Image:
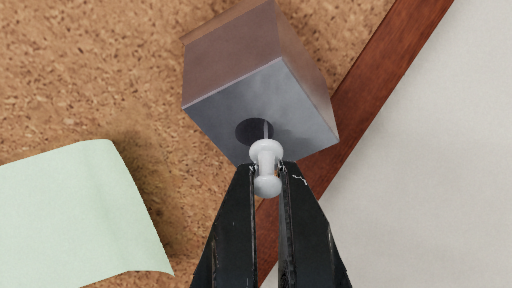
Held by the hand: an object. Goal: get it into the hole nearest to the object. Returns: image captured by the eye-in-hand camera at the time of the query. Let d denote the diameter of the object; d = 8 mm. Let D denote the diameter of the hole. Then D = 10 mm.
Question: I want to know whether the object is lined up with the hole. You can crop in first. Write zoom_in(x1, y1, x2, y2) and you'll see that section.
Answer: zoom_in(200, 20, 370, 190)
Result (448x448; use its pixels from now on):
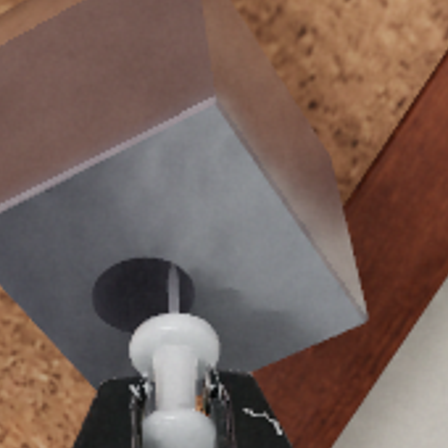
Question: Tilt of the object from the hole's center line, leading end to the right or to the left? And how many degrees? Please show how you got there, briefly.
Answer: Leading end at (172, 261)
20 mm back along its center line: (176, 414)
If it were straight, that would be at (188, 418)
The difference has a component of 11.8 px to the left
At about 11.78 px/mm, that's 11.8 / 11.78 = 1.0 mm
Its rear end leans asin(1.0 / 20) = 3° that way, so its leading end points to the right
Answer: 3 degrees right
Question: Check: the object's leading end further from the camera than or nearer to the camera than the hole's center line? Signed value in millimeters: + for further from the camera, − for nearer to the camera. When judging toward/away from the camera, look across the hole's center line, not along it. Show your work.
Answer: Leading end at (172, 261), hole at (143, 296)
Gap along the axis ≈ 0.0 mm
Pushed straight in, it lands at (172, 261)
Its miss has a component of 31.8 px nearer to the camera
Scale that way ≈ 7.72 px/mm
Offset = 31.8 / 7.72 = 4.1 mm
Answer: -4.1
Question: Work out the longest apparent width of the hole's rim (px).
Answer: 104
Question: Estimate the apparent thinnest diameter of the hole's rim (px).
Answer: 75
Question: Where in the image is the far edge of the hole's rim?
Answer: (146, 333)
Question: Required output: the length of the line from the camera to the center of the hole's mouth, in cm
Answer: 14.5 cm
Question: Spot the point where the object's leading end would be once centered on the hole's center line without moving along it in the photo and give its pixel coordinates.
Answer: (143, 296)
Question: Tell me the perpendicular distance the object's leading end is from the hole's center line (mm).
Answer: 5.2
